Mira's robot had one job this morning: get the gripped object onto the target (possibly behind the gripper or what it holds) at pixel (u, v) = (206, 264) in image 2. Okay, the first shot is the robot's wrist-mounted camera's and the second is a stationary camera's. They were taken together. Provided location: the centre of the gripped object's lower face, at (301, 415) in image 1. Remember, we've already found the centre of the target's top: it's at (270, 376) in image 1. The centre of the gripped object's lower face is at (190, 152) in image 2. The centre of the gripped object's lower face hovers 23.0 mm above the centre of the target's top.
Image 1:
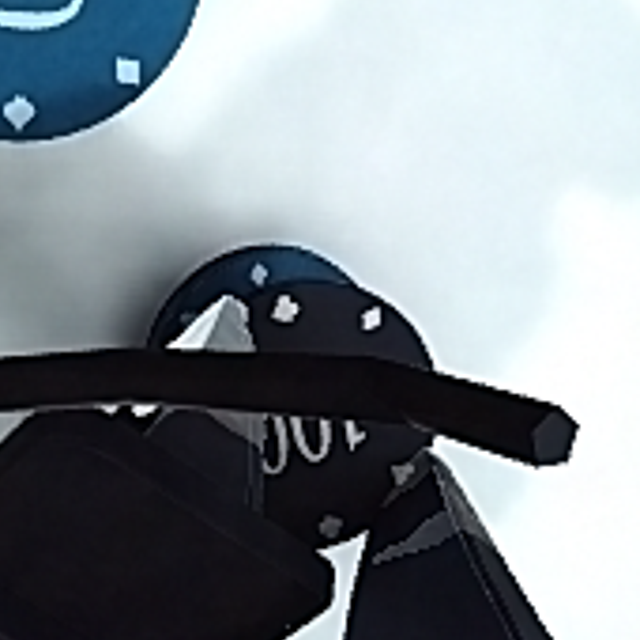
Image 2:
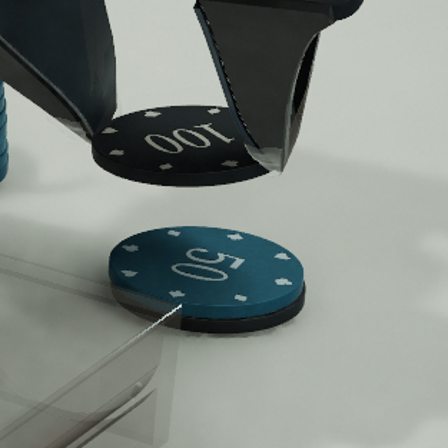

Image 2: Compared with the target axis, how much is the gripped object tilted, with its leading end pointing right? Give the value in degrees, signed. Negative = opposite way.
5

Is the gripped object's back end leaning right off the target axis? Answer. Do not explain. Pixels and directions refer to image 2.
No

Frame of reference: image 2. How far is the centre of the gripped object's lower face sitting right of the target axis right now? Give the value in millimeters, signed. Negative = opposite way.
-4.9

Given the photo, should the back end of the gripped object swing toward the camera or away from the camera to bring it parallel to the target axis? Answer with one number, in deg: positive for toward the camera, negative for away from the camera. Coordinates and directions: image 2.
1

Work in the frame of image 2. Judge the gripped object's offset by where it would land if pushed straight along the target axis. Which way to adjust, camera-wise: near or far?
Near.

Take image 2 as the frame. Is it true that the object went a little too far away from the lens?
Yes
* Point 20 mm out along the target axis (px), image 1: (321, 421)
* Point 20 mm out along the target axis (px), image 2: (214, 170)
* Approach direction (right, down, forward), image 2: [-0.06, 0.92, 0.40]
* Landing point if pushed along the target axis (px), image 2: (182, 260)
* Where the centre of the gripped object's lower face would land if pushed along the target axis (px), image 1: (244, 362)

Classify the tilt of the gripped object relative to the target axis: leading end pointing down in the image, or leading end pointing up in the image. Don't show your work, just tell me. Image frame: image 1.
Down
